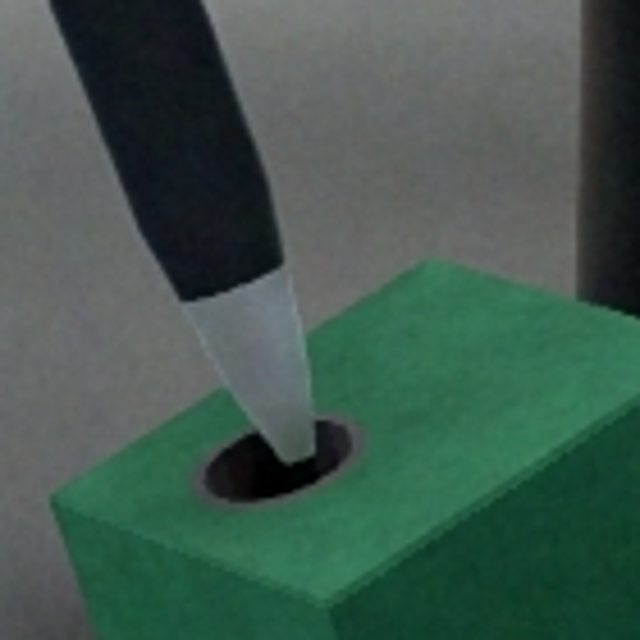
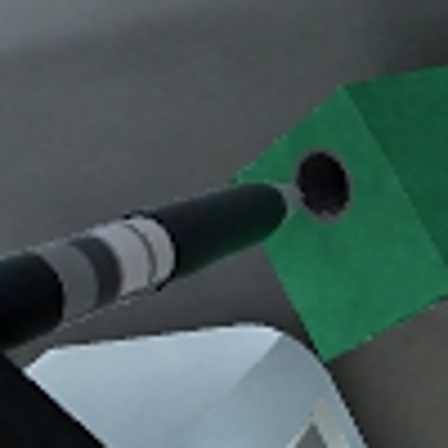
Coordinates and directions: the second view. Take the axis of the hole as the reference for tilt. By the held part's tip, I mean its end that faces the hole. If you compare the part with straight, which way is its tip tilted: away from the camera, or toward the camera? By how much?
Away from the camera, 17 degrees
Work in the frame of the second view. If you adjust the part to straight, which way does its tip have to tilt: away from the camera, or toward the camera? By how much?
Toward the camera, 17 degrees
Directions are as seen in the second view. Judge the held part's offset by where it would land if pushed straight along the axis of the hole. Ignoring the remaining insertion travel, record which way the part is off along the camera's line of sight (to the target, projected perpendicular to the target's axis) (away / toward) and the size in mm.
Away, 4.8 mm
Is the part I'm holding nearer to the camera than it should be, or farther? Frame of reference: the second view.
It's farther than it should be.
